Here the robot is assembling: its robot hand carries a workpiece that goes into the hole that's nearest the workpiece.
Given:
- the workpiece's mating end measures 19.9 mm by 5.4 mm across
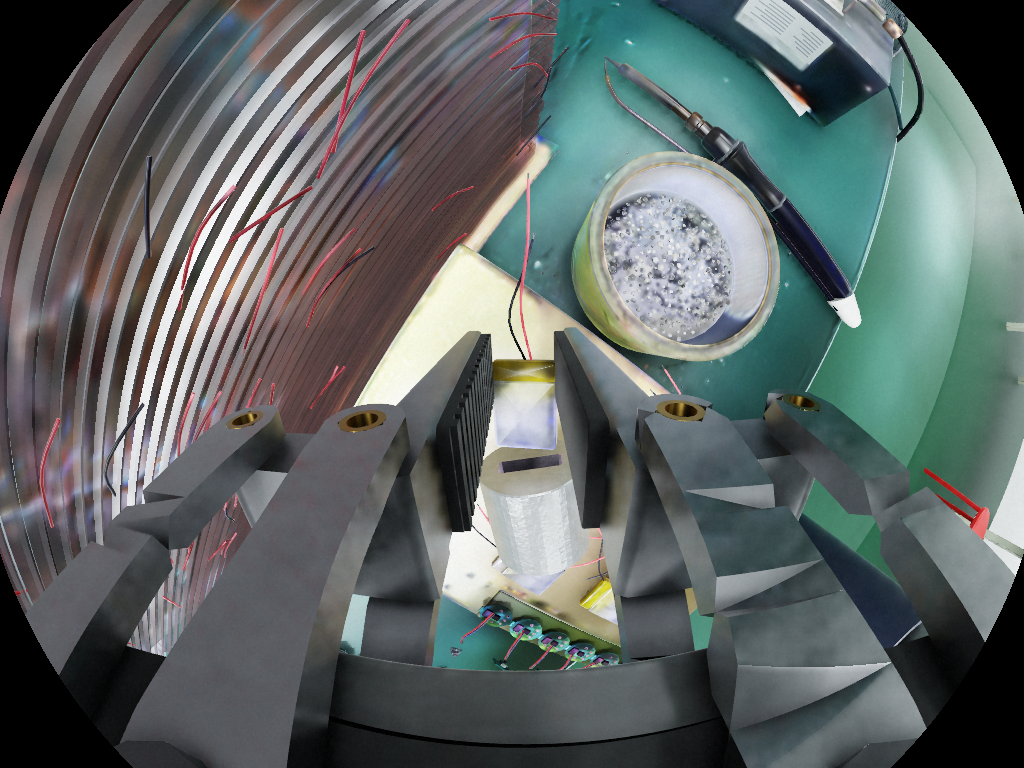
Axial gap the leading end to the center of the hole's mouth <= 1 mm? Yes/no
No
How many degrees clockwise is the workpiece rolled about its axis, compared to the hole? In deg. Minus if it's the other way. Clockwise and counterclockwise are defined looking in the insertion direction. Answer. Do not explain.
11
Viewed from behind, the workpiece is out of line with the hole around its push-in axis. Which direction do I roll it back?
Counterclockwise
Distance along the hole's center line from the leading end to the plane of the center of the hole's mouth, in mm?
8 mm
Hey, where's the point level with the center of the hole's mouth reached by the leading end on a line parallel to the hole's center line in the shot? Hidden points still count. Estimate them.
[529, 466]
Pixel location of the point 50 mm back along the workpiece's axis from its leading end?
[521, 290]
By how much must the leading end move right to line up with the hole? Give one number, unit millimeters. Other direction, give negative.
0
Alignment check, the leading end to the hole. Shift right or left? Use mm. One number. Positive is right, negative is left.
0
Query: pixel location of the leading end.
[526, 445]
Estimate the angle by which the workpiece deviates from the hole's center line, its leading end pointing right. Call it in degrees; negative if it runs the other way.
-7
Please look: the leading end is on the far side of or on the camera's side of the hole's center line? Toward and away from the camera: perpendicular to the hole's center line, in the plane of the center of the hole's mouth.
Camera's side
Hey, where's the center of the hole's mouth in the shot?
[530, 463]
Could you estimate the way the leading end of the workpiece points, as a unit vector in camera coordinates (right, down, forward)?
[0.04, 0.94, 0.34]
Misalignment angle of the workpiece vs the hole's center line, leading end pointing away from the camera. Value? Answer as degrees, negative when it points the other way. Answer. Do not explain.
1
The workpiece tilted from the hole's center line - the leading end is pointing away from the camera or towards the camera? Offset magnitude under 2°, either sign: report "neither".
neither
